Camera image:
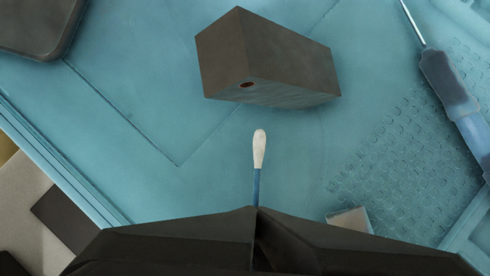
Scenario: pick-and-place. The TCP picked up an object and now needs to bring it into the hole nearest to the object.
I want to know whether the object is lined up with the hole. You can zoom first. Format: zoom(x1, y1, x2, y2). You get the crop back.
zoom(180, 50, 350, 220)
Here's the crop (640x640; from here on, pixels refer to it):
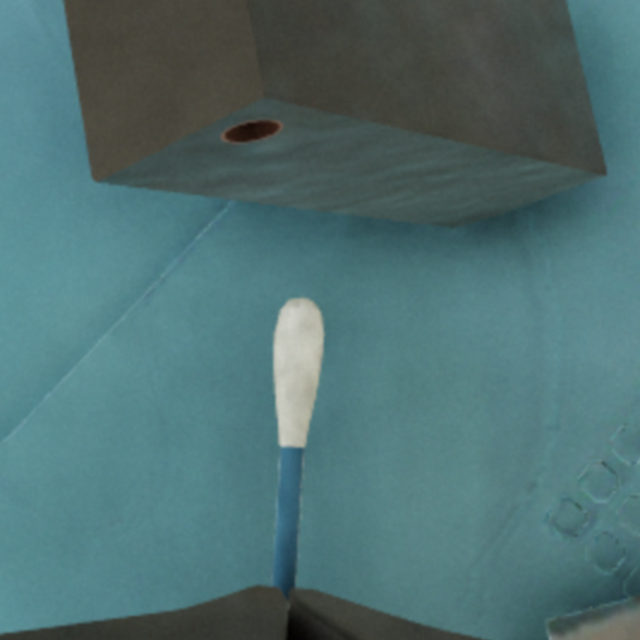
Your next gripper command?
Swing the object's tail end 14° right, pivoting on its leading end. Move the object 1.7 mm left and 2.1 mm closer to the camera. Then push it straight in.
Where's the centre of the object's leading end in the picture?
(301, 297)
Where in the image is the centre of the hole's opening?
(252, 131)
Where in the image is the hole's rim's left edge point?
(223, 137)
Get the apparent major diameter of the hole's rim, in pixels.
56
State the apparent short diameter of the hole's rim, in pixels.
18
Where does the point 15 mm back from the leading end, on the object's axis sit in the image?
(291, 452)
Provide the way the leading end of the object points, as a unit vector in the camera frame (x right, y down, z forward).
[0.07, -0.98, 0.17]
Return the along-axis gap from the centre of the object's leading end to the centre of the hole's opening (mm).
16.7
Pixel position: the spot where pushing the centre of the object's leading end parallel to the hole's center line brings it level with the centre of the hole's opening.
(270, 135)
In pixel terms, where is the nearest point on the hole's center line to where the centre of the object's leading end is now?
(282, 297)
